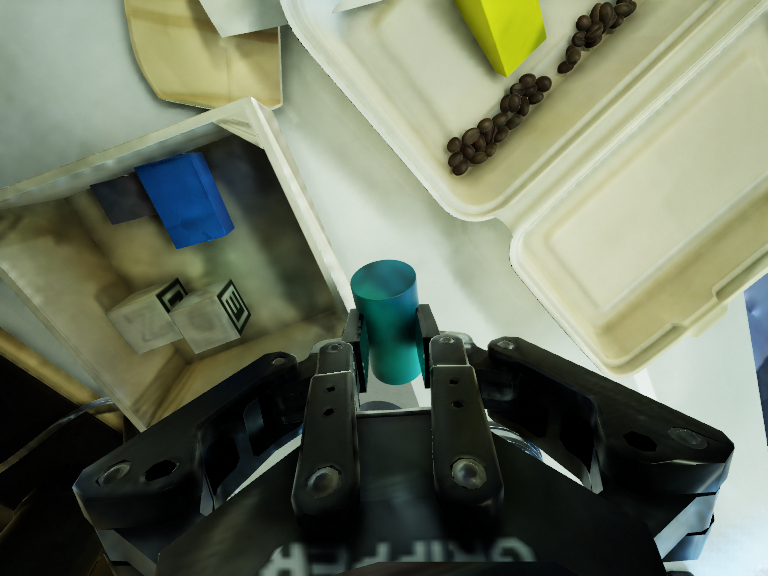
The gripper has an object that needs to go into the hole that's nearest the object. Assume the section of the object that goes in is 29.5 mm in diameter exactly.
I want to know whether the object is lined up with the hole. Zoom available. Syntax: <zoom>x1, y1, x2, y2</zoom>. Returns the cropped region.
<zoom>170, 180, 500, 510</zoom>
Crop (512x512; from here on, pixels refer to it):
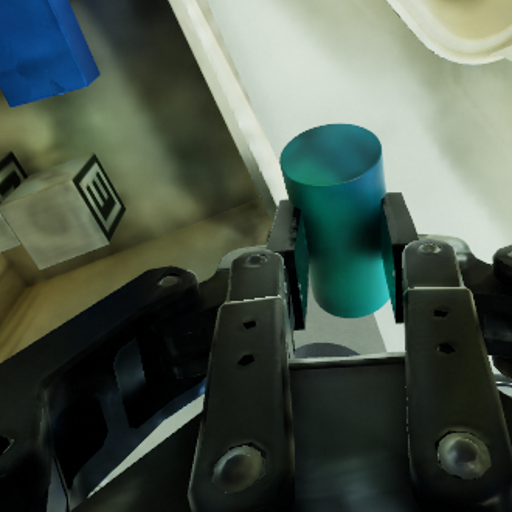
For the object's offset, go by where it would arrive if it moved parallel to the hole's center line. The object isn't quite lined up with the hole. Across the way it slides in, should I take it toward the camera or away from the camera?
toward
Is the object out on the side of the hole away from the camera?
Yes
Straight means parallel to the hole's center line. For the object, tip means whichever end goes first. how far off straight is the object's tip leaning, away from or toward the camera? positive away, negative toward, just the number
+20°
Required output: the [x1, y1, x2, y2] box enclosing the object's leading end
[312, 252, 394, 319]
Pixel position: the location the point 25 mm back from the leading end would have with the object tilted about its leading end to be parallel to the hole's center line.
[364, 220]
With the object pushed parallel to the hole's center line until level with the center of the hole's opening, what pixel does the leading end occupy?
[339, 366]
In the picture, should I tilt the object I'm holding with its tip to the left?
Yes
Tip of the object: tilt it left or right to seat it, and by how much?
Left by 13°
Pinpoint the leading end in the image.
[353, 283]
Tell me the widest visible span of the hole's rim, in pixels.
96
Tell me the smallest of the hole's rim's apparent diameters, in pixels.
69
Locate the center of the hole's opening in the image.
[328, 374]
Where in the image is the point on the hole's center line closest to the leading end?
[342, 291]
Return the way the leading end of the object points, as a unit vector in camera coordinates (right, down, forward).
[0.14, 0.78, 0.62]
